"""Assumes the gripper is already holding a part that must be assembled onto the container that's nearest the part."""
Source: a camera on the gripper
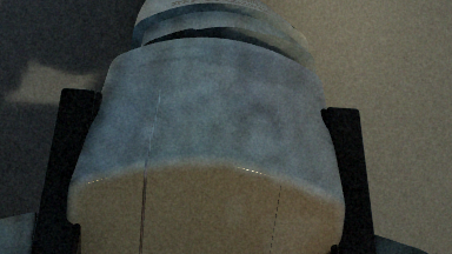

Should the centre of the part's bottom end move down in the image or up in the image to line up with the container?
Up
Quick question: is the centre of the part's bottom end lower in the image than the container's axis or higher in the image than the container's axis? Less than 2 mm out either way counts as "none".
Lower
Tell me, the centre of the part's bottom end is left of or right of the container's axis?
Left
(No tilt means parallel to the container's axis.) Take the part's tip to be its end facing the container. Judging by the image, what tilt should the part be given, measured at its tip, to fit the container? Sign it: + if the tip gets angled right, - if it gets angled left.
-4°
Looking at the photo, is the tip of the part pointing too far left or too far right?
It's pointing too far right.
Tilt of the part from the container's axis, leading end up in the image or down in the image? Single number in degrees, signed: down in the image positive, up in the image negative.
-16
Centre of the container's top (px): [226, 84]
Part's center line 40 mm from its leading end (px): [209, 218]
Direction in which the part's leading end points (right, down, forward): [0.01, -0.45, 0.89]
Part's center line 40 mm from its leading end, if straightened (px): [227, 156]
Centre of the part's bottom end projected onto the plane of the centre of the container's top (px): [212, 96]
